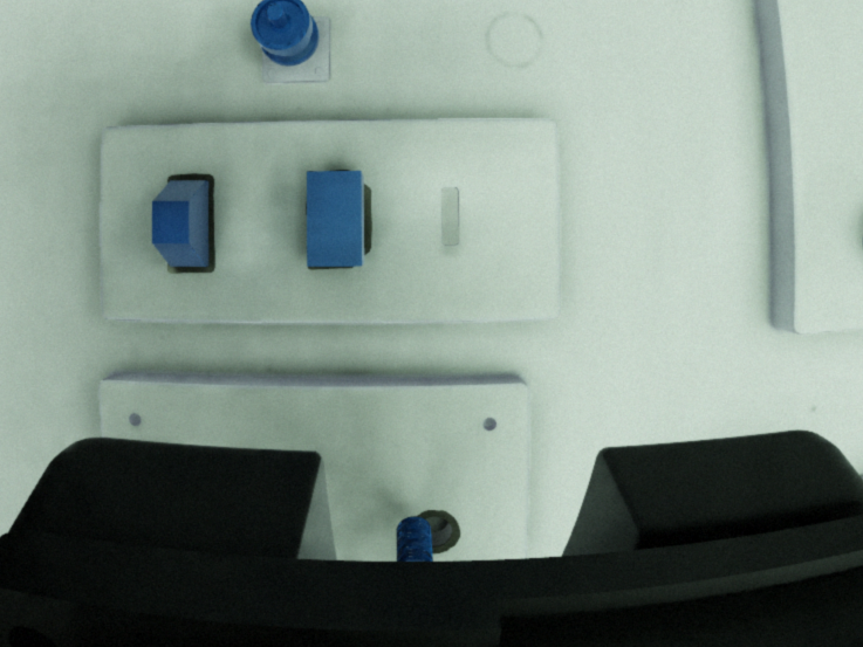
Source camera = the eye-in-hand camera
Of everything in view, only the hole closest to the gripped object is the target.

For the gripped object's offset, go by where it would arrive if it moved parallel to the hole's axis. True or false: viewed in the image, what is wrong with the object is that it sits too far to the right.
False
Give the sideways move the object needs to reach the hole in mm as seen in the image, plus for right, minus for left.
+5 mm
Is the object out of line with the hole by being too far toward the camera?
Yes
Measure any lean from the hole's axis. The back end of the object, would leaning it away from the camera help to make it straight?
No
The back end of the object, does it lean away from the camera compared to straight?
Yes
